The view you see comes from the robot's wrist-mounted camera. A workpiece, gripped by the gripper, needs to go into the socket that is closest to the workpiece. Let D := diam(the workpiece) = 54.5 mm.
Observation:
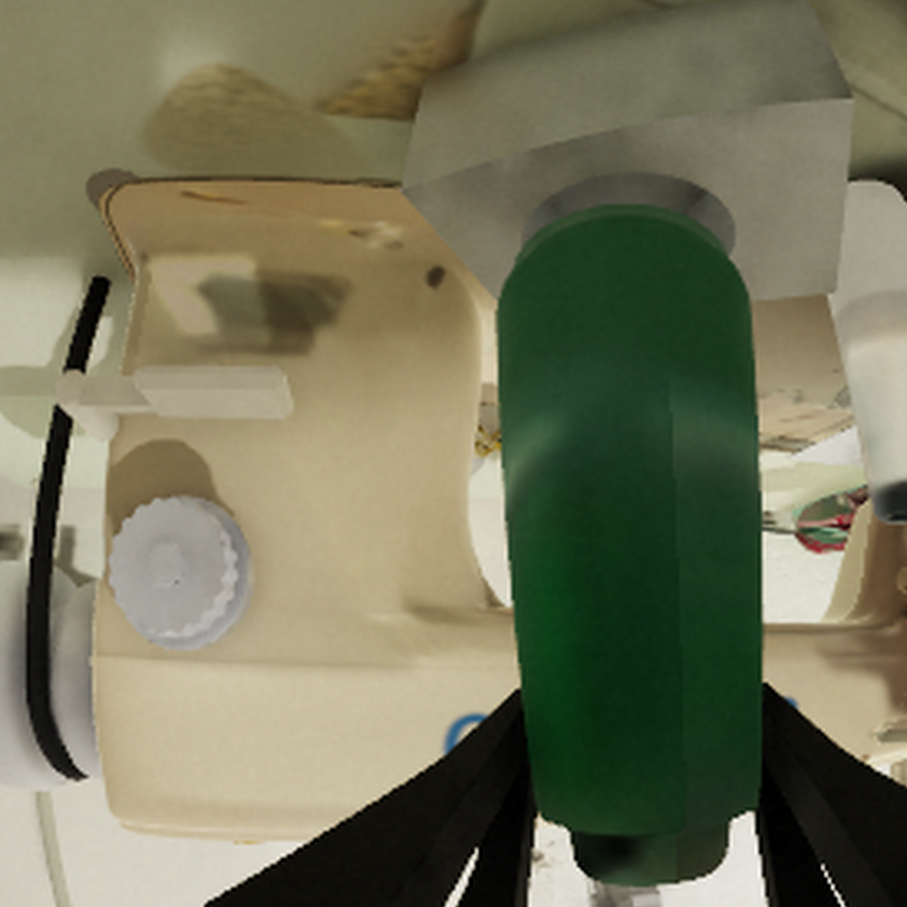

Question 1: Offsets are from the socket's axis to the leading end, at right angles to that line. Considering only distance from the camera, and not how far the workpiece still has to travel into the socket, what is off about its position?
It is too close to the camera
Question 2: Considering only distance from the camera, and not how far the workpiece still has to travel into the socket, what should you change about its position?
Move it farther from the camera
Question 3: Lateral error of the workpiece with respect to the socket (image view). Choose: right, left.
Left
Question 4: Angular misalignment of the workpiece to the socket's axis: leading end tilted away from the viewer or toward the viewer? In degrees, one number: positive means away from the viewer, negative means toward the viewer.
5
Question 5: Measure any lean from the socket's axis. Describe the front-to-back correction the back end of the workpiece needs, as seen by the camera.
Leaning away from the camera
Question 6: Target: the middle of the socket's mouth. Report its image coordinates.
(629, 244)
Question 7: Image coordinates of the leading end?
(621, 280)
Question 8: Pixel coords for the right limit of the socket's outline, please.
(735, 241)
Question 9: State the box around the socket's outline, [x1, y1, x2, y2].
[521, 172, 736, 300]
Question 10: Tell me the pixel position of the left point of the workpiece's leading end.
(514, 289)
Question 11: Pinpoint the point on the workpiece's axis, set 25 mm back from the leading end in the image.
(626, 373)
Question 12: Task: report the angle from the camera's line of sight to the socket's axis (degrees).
52
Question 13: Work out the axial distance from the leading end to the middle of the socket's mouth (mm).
22.4
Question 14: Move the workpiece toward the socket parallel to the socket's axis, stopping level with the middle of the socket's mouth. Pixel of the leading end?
(617, 207)
